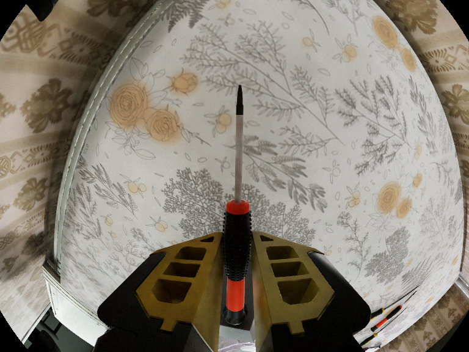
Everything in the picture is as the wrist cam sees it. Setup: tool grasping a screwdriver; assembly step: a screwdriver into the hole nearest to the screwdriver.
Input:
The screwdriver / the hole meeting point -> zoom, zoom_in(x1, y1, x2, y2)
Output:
zoom_in(190, 252, 290, 352)
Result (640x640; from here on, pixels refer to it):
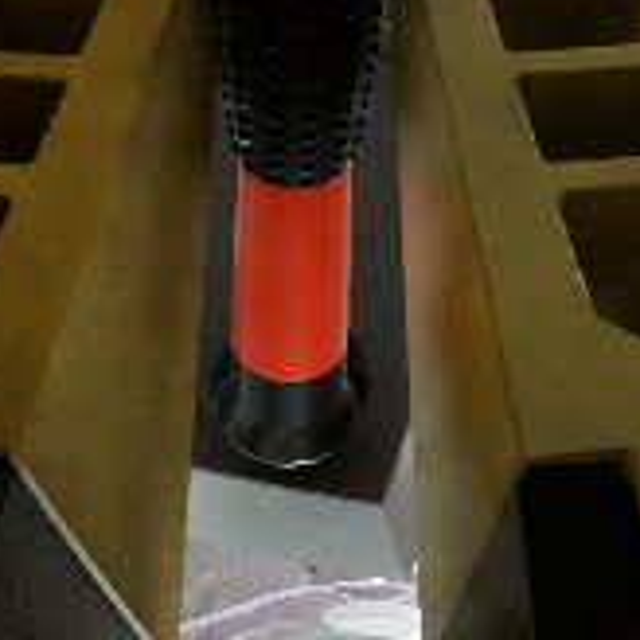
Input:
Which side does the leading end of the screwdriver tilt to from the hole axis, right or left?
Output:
Left
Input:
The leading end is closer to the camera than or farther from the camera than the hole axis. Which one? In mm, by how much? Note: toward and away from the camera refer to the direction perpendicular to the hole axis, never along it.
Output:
Closer, 6.2 mm
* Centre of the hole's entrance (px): [288, 381]
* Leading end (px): [287, 414]
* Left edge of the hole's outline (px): [210, 404]
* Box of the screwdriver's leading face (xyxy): [217, 361, 356, 470]
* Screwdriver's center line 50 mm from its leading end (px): [295, 136]
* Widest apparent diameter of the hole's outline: 163 px
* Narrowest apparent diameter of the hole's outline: 126 px
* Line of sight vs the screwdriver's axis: 30.4 deg
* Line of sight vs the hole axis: 32.7 deg
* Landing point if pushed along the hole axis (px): [290, 423]
